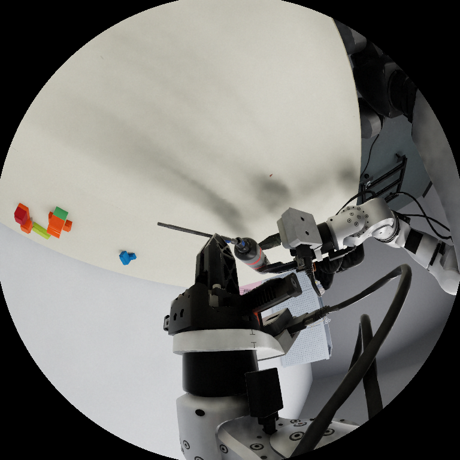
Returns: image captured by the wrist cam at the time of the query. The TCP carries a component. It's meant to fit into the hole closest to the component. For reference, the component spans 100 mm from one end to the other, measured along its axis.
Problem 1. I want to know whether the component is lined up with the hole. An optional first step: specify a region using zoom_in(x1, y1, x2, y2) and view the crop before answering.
zoom_in(170, 190, 270, 290)
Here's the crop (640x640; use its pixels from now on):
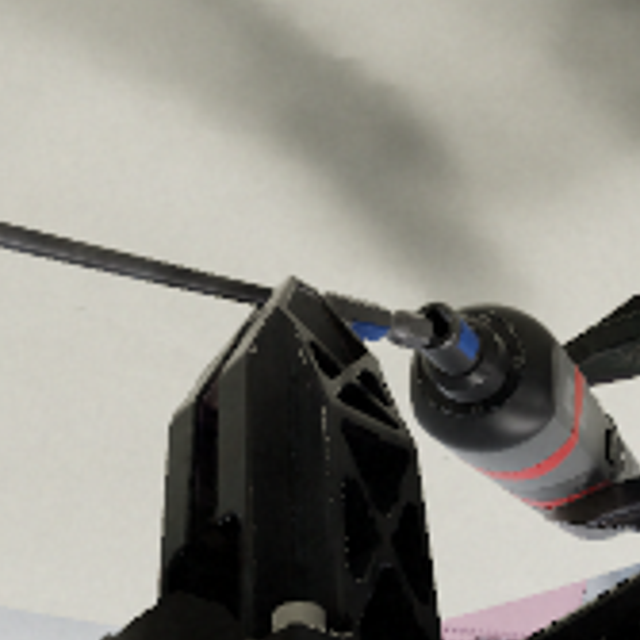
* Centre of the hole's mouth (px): (432,325)
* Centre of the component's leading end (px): (421,332)
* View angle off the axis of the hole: 28.1°
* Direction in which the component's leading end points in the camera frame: [0.66, 0.20, 0.72]
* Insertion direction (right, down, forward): [0.37, 0.40, 0.84]
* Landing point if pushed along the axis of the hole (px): (427,338)
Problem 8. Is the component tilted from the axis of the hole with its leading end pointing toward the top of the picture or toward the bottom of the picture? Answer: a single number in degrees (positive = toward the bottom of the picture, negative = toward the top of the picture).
-7.3
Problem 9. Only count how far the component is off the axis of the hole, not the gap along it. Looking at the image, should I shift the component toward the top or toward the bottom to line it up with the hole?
Shift it toward the top of the image.
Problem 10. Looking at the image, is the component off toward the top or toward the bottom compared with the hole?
It's off toward the bottom of the image.
